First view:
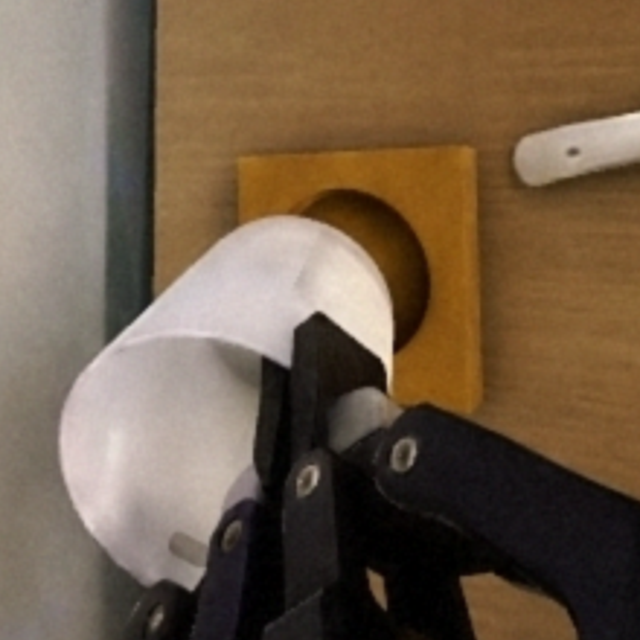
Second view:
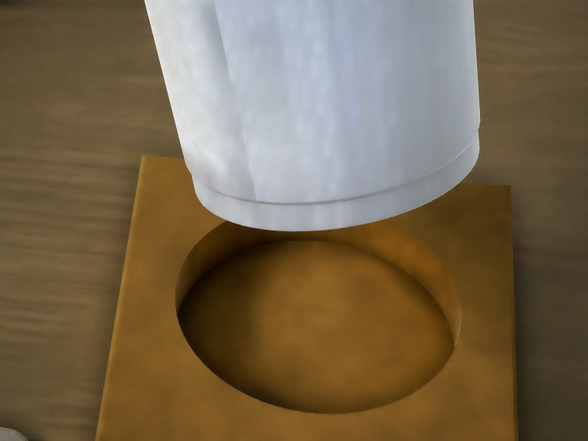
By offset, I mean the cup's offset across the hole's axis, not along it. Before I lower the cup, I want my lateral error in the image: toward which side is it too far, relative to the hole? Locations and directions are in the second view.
The right.

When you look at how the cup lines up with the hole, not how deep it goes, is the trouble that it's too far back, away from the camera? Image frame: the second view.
Yes

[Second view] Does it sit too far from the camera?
Yes.

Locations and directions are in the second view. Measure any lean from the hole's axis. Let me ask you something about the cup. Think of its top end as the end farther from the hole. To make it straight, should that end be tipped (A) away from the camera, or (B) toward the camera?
B

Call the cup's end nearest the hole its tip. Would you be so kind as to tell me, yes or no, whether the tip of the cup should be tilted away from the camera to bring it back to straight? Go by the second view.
Yes

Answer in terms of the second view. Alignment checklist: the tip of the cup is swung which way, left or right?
right

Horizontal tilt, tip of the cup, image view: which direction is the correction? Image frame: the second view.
Left
